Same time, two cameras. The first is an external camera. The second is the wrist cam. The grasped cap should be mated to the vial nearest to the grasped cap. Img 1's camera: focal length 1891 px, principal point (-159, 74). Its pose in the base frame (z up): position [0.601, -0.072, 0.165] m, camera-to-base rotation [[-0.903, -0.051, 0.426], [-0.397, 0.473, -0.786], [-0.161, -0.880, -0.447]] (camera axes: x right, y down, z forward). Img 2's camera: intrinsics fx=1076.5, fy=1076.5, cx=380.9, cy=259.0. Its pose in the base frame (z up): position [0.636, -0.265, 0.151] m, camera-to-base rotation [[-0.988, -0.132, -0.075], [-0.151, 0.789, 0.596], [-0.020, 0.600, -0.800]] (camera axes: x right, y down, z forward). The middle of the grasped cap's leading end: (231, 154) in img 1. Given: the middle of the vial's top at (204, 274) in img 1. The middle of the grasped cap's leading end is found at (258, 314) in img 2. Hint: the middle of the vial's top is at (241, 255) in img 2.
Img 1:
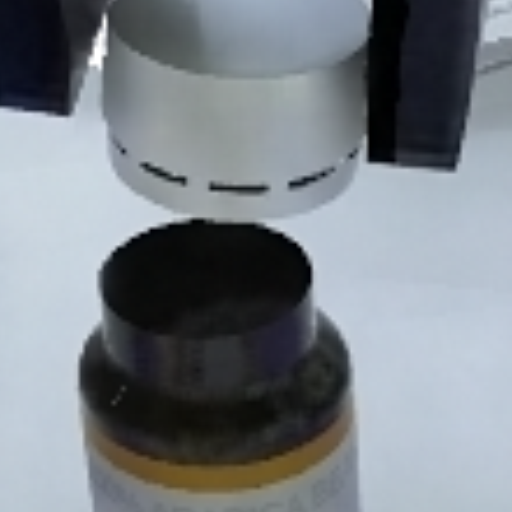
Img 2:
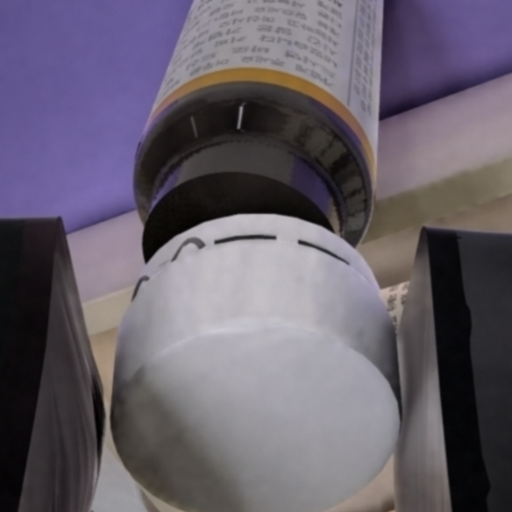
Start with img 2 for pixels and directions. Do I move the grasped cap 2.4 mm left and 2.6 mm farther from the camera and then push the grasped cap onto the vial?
No. Swing the grasped cap's back end 6° left, pivoting on its leading end. Then make that move, and guide it straight on.
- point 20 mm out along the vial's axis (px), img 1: (185, 70)
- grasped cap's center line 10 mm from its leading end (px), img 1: (237, 50)
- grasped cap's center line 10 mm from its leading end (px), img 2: (258, 400)
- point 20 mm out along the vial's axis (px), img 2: (209, 410)
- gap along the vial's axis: 10.8 mm
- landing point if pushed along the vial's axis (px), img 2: (271, 237)
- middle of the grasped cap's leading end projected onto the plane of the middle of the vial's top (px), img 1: (240, 262)
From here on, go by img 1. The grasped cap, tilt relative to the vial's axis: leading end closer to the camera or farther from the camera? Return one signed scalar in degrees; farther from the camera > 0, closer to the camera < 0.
2
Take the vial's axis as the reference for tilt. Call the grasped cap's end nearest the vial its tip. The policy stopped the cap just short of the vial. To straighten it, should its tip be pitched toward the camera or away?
Its tip should be pitched toward the camera.
